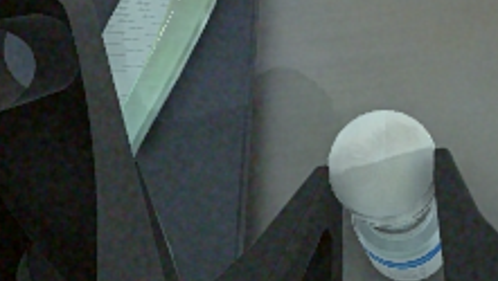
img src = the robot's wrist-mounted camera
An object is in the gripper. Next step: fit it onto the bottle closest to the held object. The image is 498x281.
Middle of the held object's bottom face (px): [388, 173]
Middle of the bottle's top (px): [395, 197]
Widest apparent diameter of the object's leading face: 107 px
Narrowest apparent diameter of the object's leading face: 102 px
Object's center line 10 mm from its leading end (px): [382, 163]
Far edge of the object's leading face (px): [372, 126]
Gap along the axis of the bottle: 1.65 cm
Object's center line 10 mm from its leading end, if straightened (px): [383, 157]
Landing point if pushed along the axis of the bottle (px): [396, 196]
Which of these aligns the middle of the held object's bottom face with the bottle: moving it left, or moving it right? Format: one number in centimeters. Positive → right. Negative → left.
-0.01
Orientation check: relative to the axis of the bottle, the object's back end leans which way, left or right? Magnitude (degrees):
Left, 3.8°
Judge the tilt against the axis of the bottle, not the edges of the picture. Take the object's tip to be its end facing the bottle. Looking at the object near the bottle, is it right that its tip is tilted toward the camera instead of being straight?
No
